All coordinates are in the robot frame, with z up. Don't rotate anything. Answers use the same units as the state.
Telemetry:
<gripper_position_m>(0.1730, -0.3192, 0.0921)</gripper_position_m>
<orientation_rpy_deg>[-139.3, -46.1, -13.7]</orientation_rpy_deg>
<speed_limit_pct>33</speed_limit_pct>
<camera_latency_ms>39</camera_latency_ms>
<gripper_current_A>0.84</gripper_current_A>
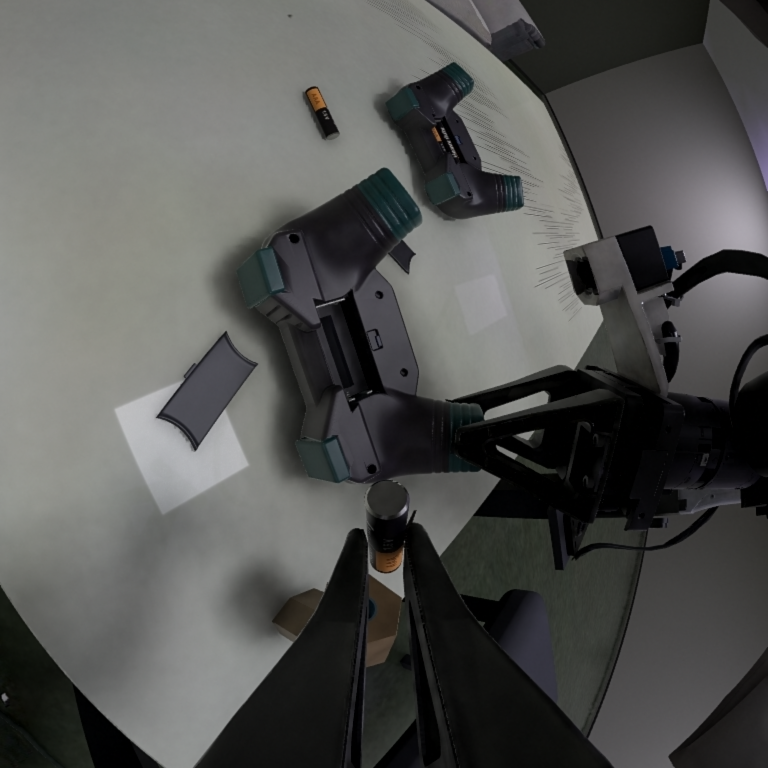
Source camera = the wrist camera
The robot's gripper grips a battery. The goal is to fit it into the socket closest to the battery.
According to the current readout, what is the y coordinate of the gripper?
-0.3192
